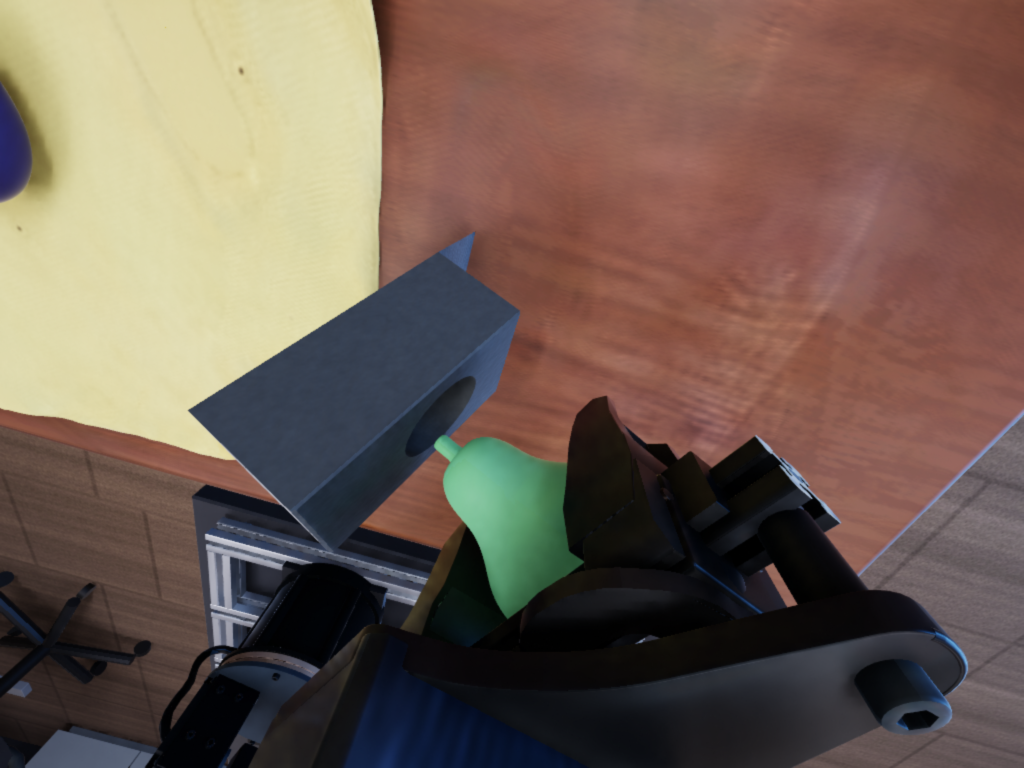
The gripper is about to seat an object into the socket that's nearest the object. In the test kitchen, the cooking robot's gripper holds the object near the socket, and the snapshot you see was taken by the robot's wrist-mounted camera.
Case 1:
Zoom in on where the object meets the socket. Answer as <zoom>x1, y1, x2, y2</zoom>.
<zoom>320, 340, 600, 620</zoom>
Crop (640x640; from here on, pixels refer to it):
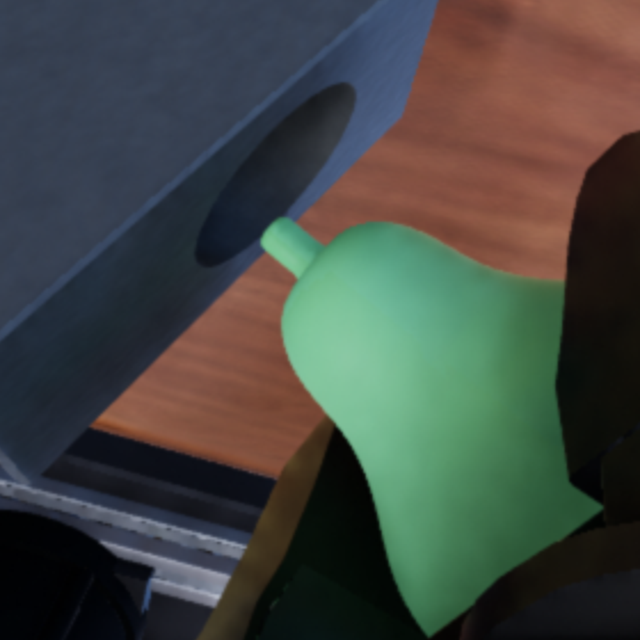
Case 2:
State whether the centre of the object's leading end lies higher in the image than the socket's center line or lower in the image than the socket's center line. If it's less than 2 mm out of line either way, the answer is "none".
Lower
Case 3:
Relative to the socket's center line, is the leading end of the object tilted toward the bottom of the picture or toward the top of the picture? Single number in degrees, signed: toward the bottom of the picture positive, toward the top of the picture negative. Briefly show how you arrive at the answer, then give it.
Leading end at [270, 228]
30 mm back along its center line: [480, 403]
If it were straight, that would be at [480, 404]
The difference has a component of 1.2 px toward the top of the picture
At about 9.64 px/mm, that's 1.2 / 9.64 = 0.1 mm
Its back end leans asin(0.1 / 30) = 0° that way
Answer: 0
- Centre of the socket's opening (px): [279, 175]
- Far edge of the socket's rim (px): [300, 196]
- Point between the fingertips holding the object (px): [524, 334]
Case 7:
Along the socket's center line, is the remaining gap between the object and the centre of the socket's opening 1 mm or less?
No
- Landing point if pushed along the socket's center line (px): [243, 205]
